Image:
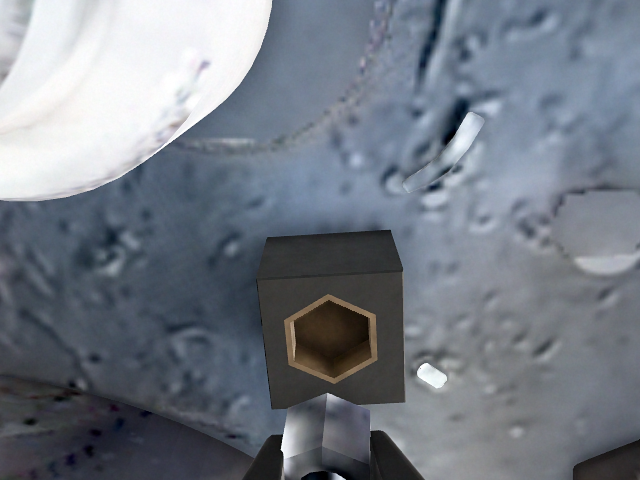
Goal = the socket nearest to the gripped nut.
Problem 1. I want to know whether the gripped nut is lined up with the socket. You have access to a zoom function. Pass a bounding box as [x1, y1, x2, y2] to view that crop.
[170, 160, 490, 480]
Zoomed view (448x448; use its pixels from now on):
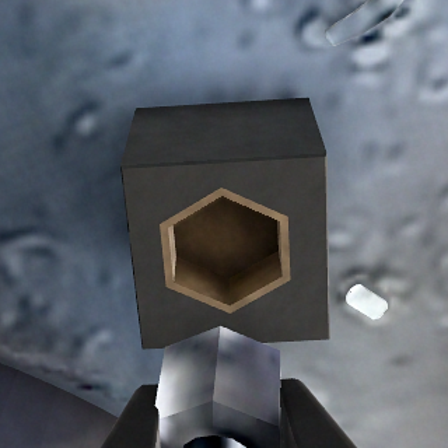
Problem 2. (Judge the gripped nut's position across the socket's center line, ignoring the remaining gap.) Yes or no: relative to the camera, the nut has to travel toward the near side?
Yes
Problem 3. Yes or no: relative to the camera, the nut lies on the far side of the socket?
Yes
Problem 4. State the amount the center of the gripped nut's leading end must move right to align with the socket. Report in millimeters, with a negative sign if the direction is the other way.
1
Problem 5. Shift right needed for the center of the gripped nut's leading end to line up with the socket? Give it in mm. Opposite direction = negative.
1
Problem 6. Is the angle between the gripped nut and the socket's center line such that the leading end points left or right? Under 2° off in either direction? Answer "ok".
right
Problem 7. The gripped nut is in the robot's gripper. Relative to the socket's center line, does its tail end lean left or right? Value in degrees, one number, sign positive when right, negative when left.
-5
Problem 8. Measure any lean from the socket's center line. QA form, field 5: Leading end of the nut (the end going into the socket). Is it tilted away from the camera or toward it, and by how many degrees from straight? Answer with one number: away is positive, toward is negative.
-13°
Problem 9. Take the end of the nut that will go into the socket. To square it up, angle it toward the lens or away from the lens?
Away from the lens
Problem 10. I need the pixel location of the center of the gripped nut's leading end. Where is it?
(223, 370)
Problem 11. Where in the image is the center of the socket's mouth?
(225, 252)
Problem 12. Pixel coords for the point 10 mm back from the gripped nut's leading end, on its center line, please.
(217, 439)
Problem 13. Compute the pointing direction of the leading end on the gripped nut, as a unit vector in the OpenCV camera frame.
[0.09, -0.55, 0.83]
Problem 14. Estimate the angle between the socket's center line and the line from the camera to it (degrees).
31°
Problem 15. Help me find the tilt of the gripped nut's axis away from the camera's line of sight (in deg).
52°
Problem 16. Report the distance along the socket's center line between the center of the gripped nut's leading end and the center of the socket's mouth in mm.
16 mm
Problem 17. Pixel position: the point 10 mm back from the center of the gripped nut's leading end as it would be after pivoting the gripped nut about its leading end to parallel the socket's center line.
(224, 426)
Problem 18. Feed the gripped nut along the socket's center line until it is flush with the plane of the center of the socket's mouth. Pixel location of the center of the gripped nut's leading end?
(222, 299)
